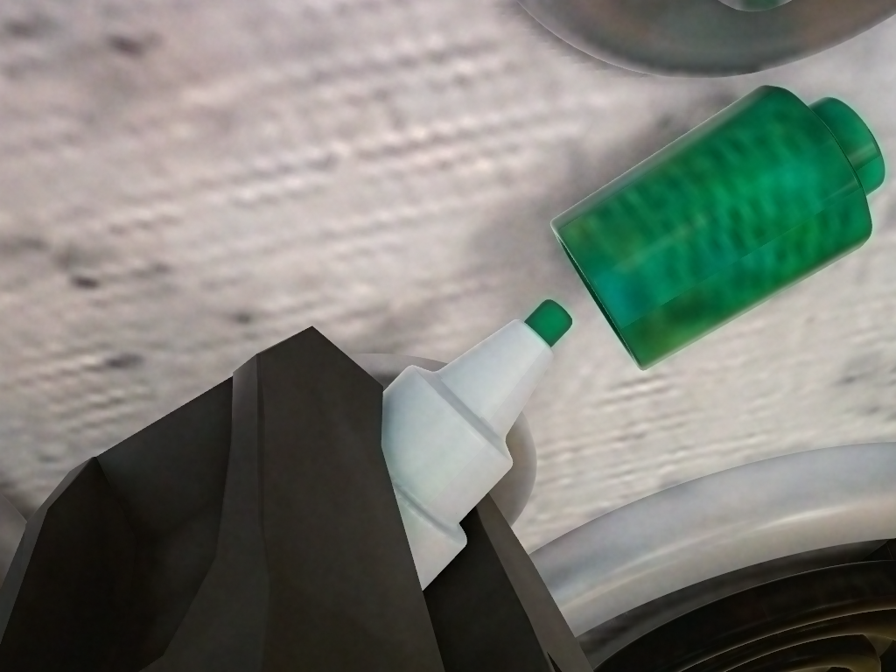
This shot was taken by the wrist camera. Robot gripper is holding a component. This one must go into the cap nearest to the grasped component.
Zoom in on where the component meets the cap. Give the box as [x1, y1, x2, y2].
[350, 110, 700, 460]
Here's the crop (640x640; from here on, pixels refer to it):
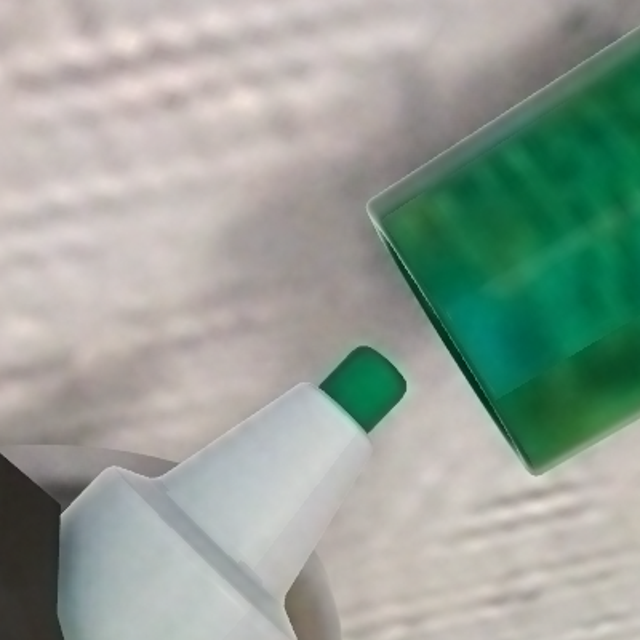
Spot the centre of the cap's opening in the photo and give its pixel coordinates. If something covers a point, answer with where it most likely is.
(447, 342)
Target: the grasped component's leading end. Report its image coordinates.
(387, 363)
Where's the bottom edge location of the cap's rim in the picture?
(517, 455)
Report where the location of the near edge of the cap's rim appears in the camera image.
(451, 340)
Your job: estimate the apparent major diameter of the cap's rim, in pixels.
265 px
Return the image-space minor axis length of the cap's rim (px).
8 px
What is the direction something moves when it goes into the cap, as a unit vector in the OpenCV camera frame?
[0.84, -0.52, -0.15]
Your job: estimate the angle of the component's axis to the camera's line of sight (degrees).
82°
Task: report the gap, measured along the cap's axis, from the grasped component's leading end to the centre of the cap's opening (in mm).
3.2 mm
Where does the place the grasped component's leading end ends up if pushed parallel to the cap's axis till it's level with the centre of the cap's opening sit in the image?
(442, 330)
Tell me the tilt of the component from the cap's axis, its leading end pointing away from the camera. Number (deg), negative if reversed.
9
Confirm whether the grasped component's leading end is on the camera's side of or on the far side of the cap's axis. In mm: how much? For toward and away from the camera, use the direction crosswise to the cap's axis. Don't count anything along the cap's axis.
Hard to tell from this view: probably between 9.0 mm to the camera's side and 3.0 mm to the far side. I'd look again from closer, or from another side.
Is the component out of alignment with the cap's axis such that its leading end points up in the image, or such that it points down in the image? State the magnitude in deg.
Up, 15°
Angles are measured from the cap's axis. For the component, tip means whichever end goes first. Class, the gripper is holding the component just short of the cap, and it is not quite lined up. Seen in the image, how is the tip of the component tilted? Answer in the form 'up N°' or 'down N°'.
up 15°
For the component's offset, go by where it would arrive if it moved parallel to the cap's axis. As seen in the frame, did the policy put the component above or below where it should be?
Above
